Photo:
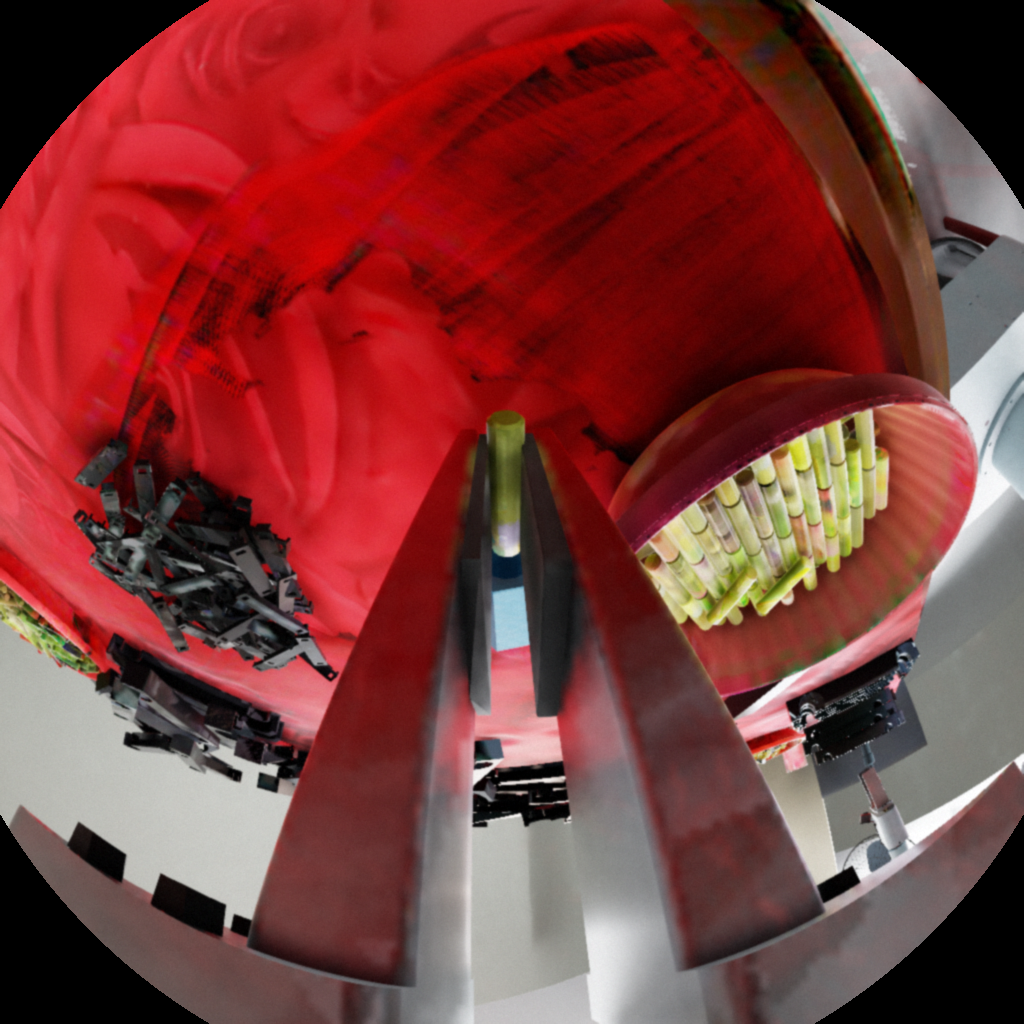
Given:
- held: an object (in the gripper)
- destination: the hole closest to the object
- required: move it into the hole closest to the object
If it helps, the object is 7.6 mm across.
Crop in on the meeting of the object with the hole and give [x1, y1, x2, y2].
[420, 420, 620, 620]
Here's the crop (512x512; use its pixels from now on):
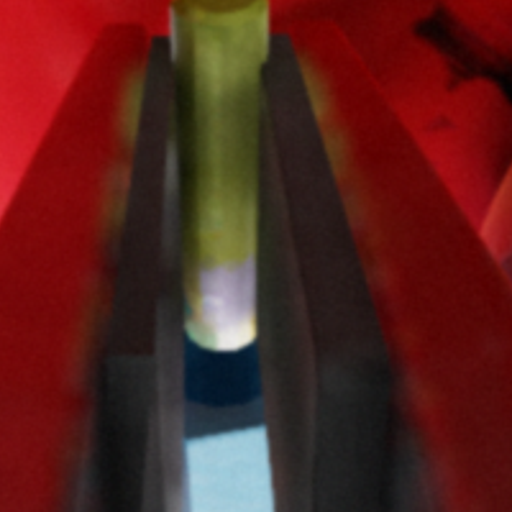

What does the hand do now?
It's lined up and straight, so slide it straight in.
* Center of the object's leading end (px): (222, 326)
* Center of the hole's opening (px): (221, 357)
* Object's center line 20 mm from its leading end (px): (221, 167)
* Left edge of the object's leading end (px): (184, 327)
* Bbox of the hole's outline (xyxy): [161, 311, 282, 407]
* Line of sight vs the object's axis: 43 degrees
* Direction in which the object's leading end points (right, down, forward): [0.00, 0.74, 0.68]
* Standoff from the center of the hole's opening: 7 mm
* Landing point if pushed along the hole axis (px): (223, 371)
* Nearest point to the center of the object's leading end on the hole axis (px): (220, 312)
